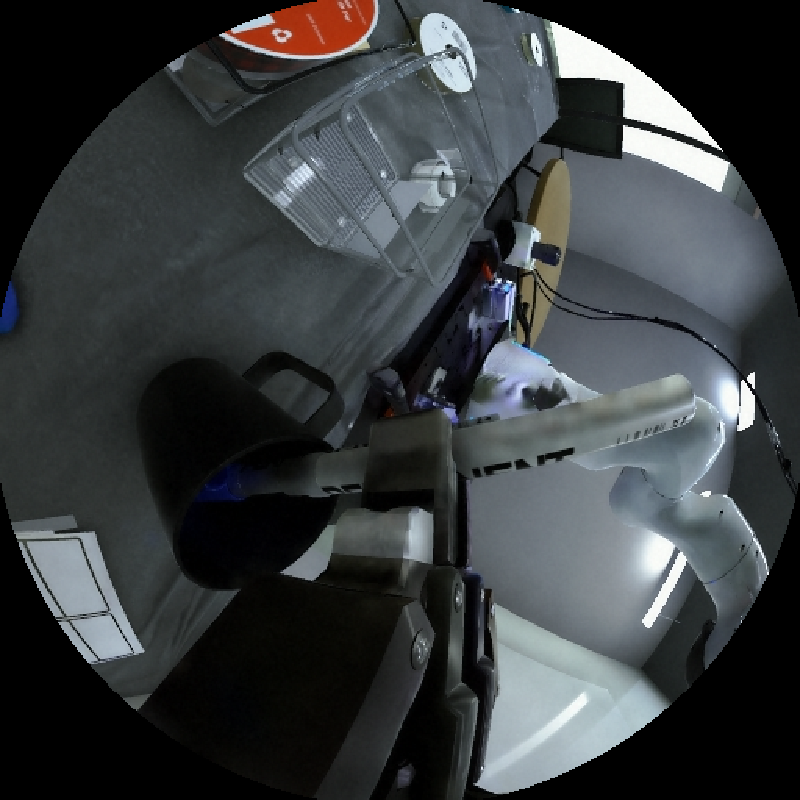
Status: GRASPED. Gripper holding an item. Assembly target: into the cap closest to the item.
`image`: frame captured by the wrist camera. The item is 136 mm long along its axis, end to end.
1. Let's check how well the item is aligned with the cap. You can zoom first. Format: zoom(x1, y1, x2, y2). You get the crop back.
zoom(80, 370, 400, 690)
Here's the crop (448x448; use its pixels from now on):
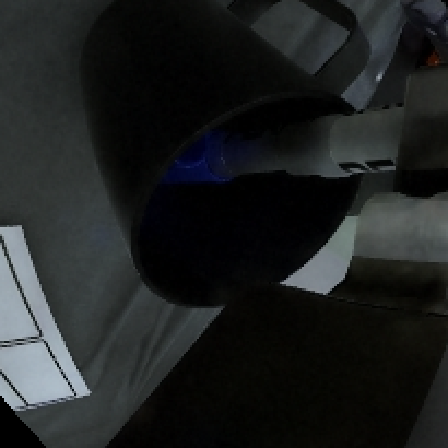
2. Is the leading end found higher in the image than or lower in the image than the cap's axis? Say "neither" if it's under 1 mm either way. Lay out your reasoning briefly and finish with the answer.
Leading end at (277, 151), cap at (188, 138)
Gap along the axis ≈ 31.5 mm
Pushed straight in, it lands at (202, 155)
Its miss has a component of 16.9 px down in the image
Scale that way ≈ 3.2 px/mm
Offset = 16.9 / 3.2 = 5.3 mm
Answer: Lower
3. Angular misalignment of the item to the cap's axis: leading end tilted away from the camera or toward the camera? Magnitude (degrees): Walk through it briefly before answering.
If it were straight, the item would be seen about 52° from end-on
It's seen about 41° from end-on
Its back end leans 52 - 41 = 11° toward the camera, so its leading end points away from the camera
Answer: 11° away
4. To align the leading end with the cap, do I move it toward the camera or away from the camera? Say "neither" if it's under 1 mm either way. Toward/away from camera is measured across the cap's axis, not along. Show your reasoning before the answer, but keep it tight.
Leading end at (277, 151), cap at (188, 138)
Gap along the axis ≈ 31.5 mm
Pushed straight in, it lands at (202, 155)
Its miss has a component of 12.7 px away from the camera
Scale that way ≈ 2.27 px/mm
Offset = 12.7 / 2.27 = 5.6 mm
Answer: Toward
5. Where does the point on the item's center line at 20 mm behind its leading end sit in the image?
(330, 146)
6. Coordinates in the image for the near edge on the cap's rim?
(170, 139)
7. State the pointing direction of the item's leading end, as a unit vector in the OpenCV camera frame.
[-0.90, 0.22, 0.37]
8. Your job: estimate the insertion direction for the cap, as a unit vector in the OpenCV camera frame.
[-0.97, 0.18, 0.18]
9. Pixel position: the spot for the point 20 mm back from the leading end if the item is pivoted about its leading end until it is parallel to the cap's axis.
(339, 146)
